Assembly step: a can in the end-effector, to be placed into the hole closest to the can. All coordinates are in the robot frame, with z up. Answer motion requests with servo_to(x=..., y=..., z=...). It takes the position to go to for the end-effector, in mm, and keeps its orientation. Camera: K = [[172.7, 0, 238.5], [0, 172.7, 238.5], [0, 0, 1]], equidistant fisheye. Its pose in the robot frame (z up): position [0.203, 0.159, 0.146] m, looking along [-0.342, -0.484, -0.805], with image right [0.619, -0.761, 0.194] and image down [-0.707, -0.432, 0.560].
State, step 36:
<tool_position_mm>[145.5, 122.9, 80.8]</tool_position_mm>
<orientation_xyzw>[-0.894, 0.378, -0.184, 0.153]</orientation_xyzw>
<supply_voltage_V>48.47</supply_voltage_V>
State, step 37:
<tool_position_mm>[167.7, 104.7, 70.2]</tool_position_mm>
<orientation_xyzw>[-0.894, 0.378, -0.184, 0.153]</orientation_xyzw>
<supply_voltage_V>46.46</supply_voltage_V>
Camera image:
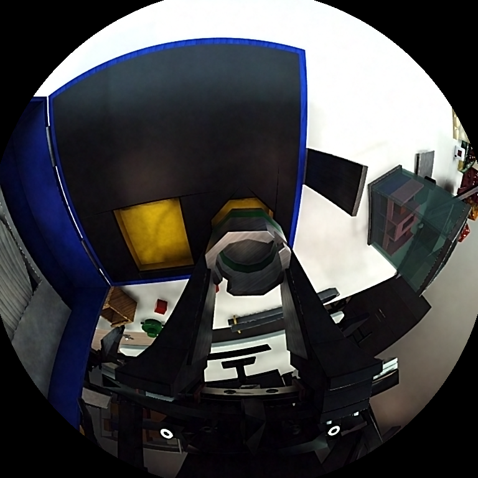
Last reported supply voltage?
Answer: 46.46 V

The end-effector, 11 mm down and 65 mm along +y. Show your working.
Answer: Now at [167.7, 104.7, 70.2]
Move by [0.0, 65.0, -11.0]
x: 167.7 + 0.0 = 167.7
y: 104.7 + 65.0 = 169.7
z: 70.2 - 11.0 = 59.2
So: servo_to(x=167.7, y=169.7, z=59.2)

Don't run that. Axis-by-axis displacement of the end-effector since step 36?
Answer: [22.2, -18.2, -10.6]

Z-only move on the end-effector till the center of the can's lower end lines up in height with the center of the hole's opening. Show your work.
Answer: Now at [167.7, 104.7, 70.2]
Move by [0.0, 0.0, -11.8]
x: 167.7 + 0.0 = 167.7
y: 104.7 + 0.0 = 104.7
z: 70.2 - 11.8 = 58.4
So: servo_to(x=167.7, y=104.7, z=58.4)
